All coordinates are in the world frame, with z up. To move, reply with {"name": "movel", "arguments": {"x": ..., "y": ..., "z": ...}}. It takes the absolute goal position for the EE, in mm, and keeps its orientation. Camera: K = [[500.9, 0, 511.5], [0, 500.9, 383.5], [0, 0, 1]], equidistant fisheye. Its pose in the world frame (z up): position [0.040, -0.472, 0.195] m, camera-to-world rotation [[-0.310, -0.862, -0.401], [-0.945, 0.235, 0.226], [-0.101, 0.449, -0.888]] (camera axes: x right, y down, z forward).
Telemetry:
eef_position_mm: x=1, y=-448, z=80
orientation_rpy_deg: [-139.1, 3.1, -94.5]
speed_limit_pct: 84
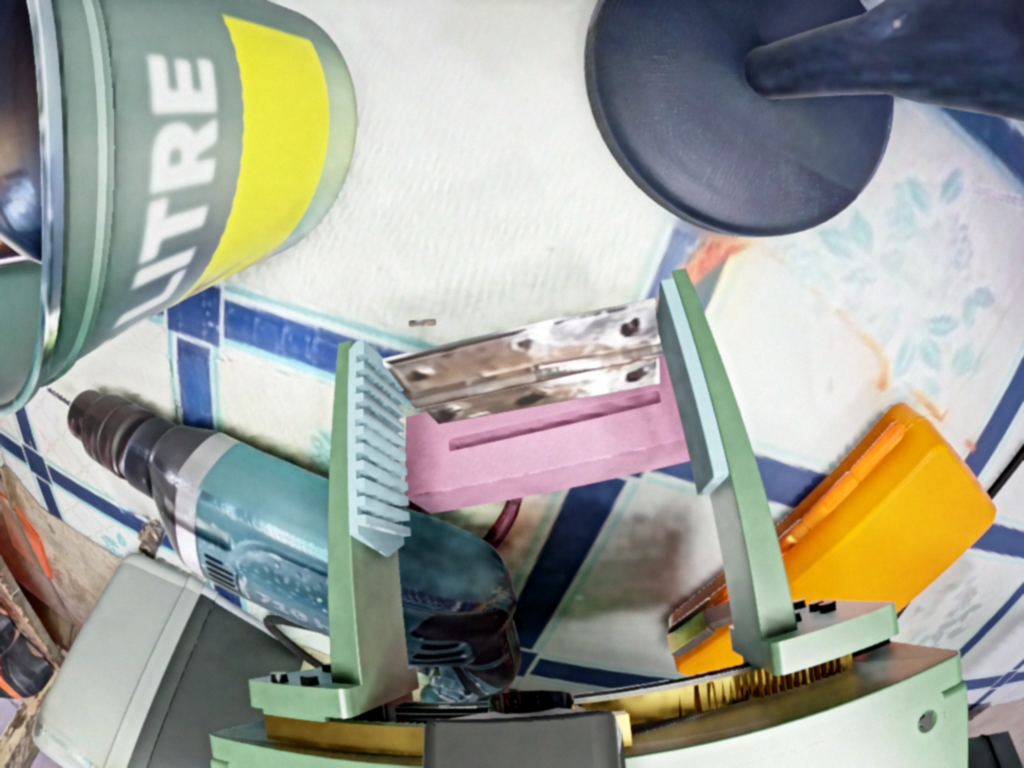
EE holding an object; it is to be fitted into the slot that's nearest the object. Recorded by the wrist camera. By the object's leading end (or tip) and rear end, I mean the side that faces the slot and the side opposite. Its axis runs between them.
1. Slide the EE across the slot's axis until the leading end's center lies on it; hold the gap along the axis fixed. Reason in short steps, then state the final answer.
Now at x=1, y=-448, z=80
Move by x=1, y=2, z=-1
x: 1 + 1 = 2
y: -448 + 2 = -446
z: 80 - 1 = 79
Answer: {"name": "movel", "arguments": {"x": 2, "y": -446, "z": 79}}

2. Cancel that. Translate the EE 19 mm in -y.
{"name": "movel", "arguments": {"x": 1, "y": -467, "z": 80}}
